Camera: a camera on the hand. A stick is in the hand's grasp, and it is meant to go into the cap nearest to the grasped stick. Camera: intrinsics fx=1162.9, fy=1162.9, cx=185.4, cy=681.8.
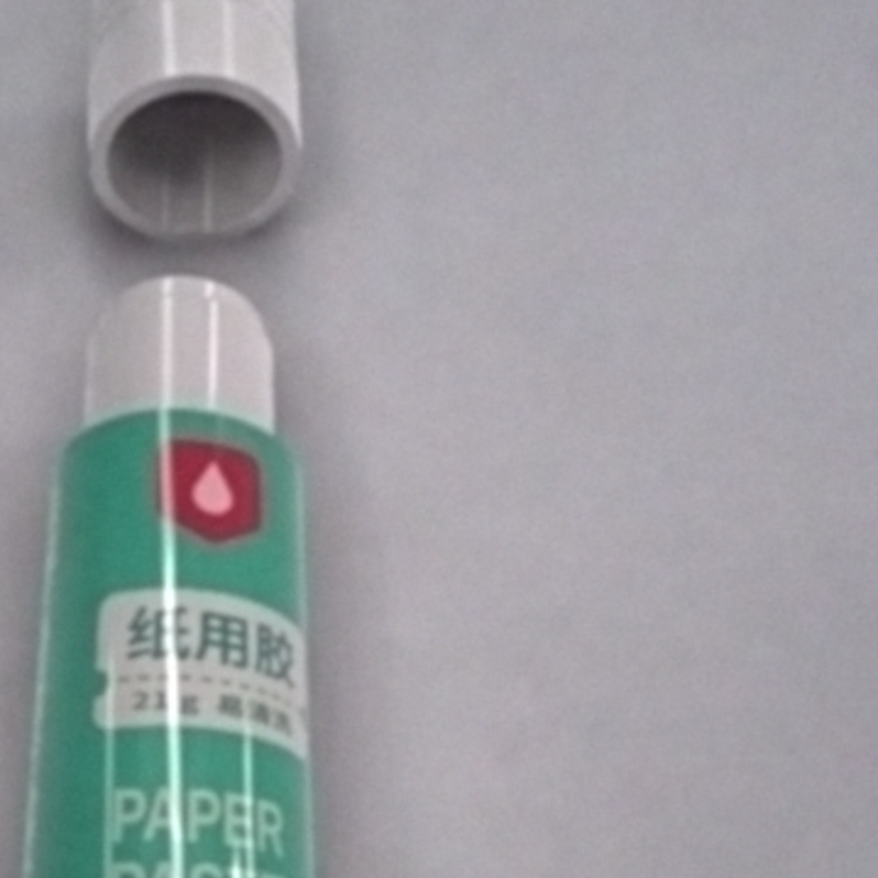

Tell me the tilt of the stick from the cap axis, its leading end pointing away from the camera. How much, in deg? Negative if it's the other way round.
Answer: 1

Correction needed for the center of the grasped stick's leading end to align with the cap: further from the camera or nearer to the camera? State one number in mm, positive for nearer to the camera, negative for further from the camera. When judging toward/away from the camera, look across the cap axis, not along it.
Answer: -2.5

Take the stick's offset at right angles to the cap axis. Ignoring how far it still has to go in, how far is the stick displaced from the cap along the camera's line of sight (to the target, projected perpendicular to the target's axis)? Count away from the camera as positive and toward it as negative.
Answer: -2.5 mm

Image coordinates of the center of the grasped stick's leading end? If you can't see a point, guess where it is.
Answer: (180, 334)

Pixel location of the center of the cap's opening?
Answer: (194, 166)

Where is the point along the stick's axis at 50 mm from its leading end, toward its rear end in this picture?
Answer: (171, 773)

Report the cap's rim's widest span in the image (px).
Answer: 177 px

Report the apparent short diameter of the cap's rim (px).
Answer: 141 px

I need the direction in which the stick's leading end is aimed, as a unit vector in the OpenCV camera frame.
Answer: [0.02, -0.91, 0.41]

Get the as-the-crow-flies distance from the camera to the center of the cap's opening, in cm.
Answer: 15.1 cm

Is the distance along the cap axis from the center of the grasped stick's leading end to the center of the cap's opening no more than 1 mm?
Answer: No

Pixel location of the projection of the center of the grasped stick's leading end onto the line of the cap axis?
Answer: (197, 349)

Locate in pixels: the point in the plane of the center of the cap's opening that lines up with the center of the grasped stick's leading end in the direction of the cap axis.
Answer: (179, 149)
